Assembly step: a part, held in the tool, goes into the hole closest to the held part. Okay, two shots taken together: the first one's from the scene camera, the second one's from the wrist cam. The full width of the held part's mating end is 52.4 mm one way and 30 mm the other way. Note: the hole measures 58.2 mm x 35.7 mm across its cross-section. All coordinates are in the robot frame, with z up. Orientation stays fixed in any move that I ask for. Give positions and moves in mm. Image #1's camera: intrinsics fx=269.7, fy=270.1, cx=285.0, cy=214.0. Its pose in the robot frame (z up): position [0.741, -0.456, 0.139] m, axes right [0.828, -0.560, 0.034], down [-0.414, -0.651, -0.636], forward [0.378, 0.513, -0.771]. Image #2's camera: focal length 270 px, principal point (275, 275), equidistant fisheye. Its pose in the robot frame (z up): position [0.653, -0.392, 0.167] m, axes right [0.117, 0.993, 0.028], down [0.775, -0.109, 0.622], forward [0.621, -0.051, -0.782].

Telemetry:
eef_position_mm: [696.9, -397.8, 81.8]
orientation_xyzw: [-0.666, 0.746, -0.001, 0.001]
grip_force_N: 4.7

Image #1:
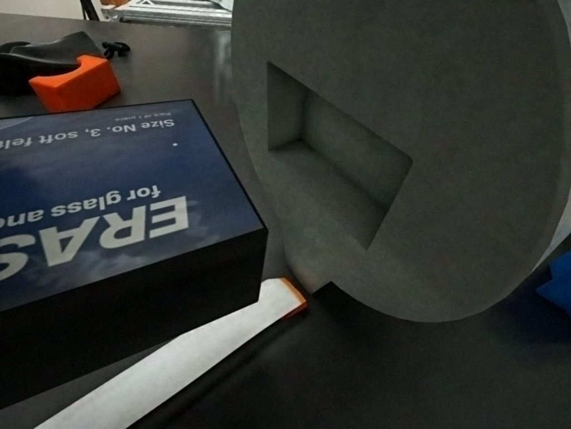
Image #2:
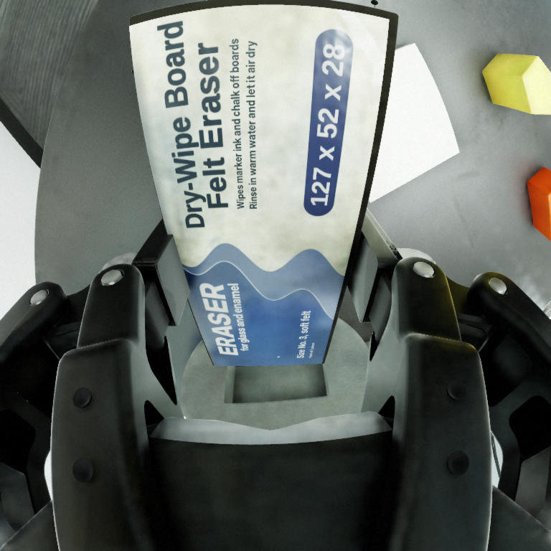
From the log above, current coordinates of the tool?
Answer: [696.9, -397.8, 81.8]

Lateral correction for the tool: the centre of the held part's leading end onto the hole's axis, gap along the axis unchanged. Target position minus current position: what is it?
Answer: [0.0, -0.3, 1.1]

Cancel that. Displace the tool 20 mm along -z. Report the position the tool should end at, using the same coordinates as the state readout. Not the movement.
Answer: [696.9, -397.8, 61.8]
